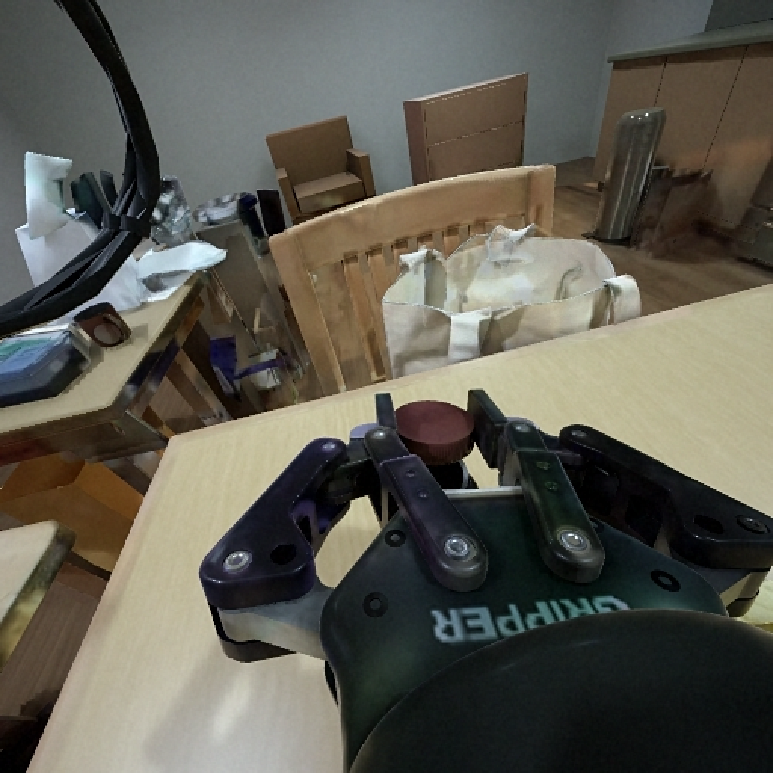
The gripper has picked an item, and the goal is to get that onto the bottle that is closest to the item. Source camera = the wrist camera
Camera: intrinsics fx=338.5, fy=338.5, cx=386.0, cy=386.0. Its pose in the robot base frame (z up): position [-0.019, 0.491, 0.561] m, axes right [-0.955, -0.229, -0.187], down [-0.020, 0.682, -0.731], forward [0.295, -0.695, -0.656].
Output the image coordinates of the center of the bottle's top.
[433, 474]
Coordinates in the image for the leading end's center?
[430, 438]
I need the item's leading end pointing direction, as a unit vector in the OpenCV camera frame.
[0.01, 0.90, 0.43]
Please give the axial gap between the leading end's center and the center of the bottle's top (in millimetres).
21.5
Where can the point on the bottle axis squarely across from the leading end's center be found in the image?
[429, 448]
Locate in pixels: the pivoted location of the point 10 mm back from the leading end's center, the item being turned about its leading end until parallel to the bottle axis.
[428, 424]
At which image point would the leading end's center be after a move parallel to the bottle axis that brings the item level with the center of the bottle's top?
[434, 463]
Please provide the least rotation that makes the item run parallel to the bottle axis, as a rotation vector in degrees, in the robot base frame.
[-18, 6, 0]
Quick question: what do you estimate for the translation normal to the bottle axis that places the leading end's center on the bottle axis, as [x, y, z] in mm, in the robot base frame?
[-0.2, 6.5, 0.0]
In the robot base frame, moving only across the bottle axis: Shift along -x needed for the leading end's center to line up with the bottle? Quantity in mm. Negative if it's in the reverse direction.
0.2
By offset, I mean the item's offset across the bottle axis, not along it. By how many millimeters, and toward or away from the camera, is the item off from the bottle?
6.3 mm away from the camera.
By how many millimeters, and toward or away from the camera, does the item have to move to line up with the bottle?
6.3 mm toward the camera.
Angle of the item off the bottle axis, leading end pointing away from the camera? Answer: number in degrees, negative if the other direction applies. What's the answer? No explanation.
-16
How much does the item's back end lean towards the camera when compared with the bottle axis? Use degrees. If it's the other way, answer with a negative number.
-16
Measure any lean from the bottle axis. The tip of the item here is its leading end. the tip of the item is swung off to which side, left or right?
left
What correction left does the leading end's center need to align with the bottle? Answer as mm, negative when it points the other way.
1.6
